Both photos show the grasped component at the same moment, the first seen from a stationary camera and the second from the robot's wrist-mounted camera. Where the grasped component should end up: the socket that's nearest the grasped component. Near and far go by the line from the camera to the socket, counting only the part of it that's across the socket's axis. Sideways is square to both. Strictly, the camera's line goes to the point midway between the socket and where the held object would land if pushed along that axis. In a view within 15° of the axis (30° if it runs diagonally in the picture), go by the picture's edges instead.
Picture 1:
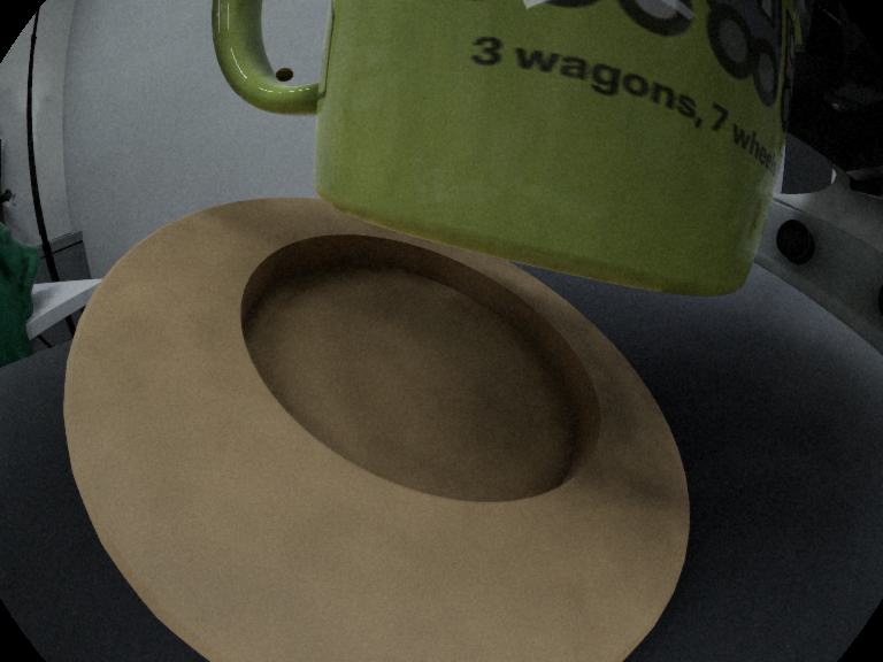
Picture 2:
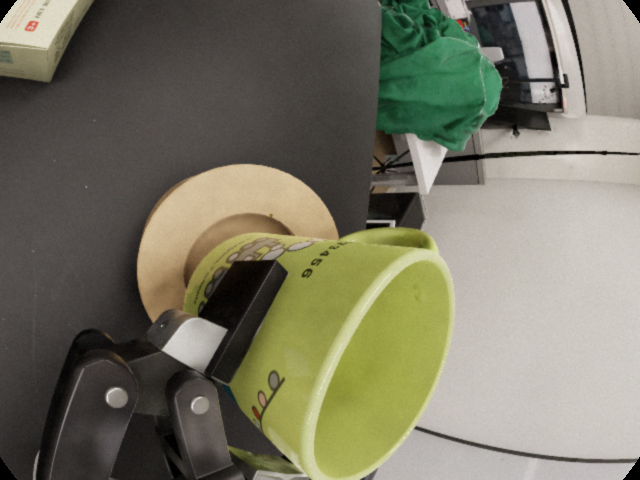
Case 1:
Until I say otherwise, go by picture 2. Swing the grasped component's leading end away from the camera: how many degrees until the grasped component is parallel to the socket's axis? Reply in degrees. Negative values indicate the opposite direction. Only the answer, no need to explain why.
0
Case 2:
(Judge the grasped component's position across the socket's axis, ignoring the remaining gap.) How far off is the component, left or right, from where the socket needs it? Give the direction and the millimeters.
6.2 mm left
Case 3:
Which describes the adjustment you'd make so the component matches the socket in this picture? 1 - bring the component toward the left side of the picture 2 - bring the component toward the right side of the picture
2
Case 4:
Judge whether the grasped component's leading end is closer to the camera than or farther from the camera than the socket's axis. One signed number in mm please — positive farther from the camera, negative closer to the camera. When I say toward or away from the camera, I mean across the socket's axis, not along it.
3.0
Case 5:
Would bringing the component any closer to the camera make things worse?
No
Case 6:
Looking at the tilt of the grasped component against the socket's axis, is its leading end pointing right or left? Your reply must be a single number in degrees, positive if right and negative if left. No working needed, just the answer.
-16
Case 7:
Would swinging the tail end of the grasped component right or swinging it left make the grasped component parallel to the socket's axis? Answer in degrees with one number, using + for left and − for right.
16
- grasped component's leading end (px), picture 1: x=534, y=207
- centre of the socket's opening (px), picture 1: x=442, y=324
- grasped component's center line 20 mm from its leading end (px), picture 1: x=551, y=111
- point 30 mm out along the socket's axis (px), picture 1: x=502, y=203
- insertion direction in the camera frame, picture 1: [-0.39, 0.77, 0.51]
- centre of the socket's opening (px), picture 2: x=247, y=277
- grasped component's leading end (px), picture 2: x=254, y=306
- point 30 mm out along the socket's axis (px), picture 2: x=260, y=296
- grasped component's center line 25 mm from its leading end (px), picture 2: x=279, y=320
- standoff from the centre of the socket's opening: 31.8 mm
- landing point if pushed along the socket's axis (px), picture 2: x=242, y=285
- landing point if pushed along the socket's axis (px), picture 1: x=468, y=329
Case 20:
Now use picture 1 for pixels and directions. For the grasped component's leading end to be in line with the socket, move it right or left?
left
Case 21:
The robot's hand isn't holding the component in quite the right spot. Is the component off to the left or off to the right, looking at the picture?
It's off to the right.
